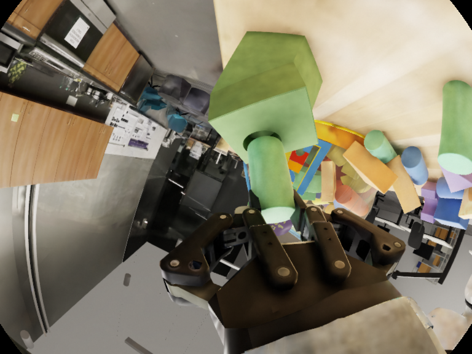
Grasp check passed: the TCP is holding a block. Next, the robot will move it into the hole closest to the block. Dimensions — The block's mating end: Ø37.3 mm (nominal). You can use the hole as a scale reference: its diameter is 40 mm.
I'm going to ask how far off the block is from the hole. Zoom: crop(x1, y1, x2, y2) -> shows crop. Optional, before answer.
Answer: crop(180, 100, 310, 230)
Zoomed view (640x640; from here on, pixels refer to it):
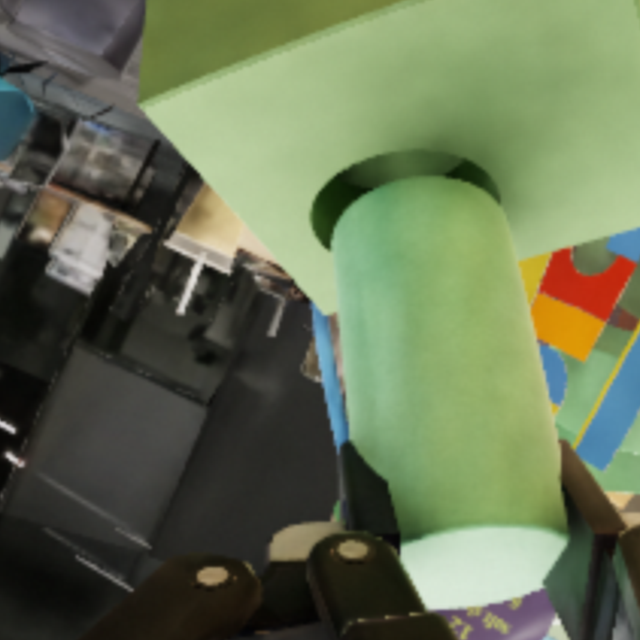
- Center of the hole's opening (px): (406, 214)
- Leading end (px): (420, 238)
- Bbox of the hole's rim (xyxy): [310, 150, 500, 269]
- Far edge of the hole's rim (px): (414, 267)
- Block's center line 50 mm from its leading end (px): (450, 450)
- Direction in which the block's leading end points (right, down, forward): [-0.02, -0.83, 0.55]
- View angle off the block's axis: 49°
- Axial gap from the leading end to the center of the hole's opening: 5.0 mm
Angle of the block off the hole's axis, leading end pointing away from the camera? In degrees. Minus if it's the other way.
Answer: 5
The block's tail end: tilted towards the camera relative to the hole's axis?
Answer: Yes
